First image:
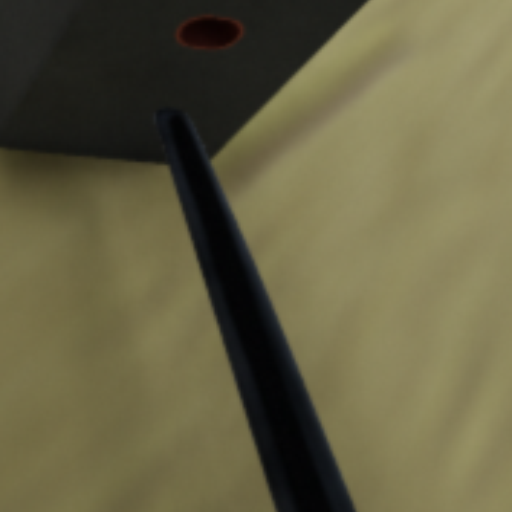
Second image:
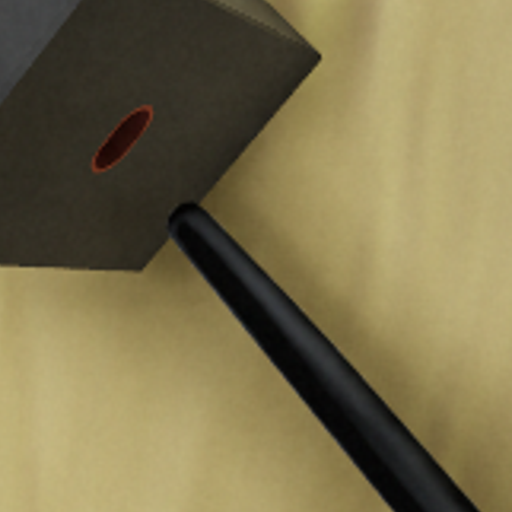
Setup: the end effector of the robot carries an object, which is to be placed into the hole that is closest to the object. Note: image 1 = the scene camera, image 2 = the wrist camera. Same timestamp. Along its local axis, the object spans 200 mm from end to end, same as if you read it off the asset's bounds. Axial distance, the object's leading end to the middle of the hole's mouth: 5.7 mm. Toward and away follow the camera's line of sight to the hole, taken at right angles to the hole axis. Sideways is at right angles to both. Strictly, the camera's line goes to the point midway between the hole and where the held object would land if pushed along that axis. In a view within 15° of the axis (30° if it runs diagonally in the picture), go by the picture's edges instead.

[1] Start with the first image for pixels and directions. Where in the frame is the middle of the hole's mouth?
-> (209, 33)
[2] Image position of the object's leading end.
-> (169, 109)
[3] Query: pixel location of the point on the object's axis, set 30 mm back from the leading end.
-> (269, 392)
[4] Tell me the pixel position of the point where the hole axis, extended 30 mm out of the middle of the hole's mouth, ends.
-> (330, 292)
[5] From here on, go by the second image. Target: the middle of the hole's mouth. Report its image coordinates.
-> (122, 139)
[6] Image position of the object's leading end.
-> (175, 209)
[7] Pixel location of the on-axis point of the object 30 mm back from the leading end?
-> (365, 434)
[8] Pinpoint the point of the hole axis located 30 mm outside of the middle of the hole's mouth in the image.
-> (335, 361)
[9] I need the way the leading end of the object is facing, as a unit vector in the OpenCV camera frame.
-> [-0.63, -0.74, 0.22]
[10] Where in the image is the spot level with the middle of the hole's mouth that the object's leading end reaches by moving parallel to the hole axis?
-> (138, 170)
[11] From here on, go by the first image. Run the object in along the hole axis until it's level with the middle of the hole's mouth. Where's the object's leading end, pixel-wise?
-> (154, 70)
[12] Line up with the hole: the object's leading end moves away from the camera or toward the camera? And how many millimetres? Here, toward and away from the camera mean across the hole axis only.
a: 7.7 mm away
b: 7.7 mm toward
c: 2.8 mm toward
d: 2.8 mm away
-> c
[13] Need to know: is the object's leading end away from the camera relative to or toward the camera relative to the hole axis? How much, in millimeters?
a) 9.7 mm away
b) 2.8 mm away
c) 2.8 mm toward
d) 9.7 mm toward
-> b
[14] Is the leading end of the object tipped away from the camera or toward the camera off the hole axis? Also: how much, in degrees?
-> away, 3 degrees
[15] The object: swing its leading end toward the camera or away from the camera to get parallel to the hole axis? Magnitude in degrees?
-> toward, 3 degrees
